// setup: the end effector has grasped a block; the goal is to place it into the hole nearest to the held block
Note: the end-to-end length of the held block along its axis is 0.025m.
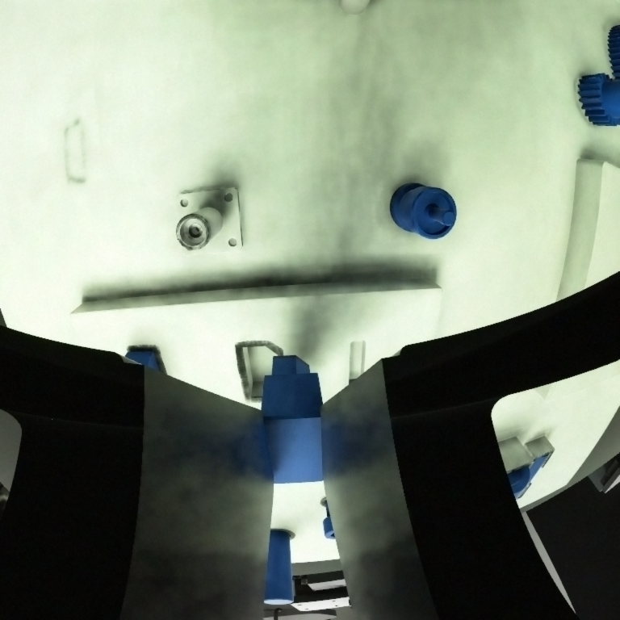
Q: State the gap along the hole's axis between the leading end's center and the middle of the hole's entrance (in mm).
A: 11

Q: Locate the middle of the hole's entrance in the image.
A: (263,373)

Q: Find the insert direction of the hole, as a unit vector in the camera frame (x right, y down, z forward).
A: [-0.08, -0.42, 0.91]

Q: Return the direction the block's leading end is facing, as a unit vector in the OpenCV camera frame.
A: [-0.07, -0.36, 0.93]

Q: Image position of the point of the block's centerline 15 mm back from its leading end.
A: (294,422)

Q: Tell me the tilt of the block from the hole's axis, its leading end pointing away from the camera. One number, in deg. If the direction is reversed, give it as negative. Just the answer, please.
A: +3

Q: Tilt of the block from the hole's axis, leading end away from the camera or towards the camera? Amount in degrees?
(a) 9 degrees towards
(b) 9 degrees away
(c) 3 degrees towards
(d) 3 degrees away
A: d

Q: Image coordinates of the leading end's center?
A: (292,384)

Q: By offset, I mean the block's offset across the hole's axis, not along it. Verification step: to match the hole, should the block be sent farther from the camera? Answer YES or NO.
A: YES

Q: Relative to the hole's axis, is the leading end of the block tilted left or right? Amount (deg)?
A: 1 degree right

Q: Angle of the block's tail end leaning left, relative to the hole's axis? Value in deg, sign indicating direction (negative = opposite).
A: +1

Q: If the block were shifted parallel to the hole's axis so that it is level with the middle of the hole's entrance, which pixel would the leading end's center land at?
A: (291,362)

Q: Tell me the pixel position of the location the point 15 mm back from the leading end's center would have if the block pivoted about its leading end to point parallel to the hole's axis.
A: (295,424)

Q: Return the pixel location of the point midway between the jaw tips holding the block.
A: (292,429)

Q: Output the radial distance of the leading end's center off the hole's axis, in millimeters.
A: 9

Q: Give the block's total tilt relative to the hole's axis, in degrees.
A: 4
